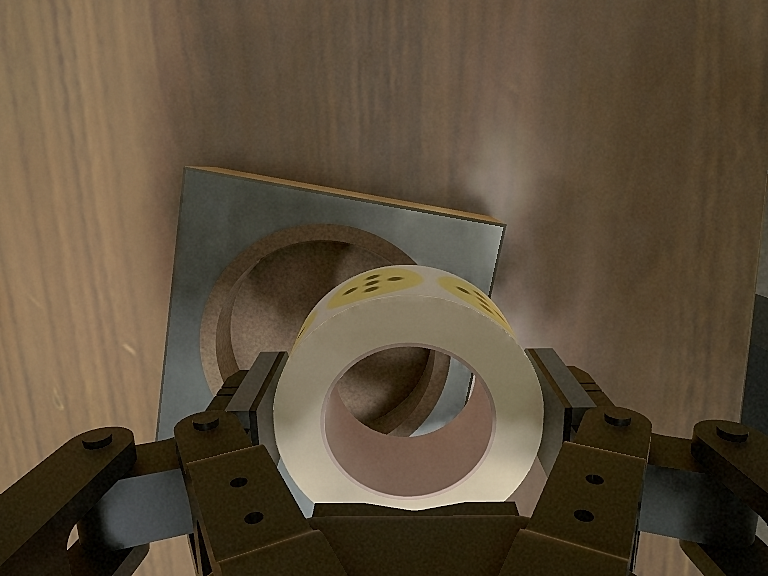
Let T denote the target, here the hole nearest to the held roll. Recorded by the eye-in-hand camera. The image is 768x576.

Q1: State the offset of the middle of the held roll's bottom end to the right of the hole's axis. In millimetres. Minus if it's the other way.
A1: 24

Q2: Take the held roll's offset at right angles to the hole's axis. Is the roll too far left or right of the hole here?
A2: right

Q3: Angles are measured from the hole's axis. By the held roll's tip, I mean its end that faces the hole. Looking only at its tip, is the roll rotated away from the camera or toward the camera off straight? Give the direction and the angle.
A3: Toward the camera, 5°

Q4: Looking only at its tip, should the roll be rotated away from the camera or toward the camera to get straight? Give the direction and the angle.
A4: Away from the camera, 5°
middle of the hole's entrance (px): [325, 349]
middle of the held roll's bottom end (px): [405, 374]
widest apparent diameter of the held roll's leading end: 227 px
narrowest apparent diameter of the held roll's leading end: 207 px
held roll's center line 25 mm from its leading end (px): [407, 419]
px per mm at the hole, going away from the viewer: 3.1
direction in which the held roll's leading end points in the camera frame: [0.01, -0.28, 0.96]
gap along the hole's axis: 18 mm
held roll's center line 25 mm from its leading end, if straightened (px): [406, 411]
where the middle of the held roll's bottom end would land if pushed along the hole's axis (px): [404, 354]
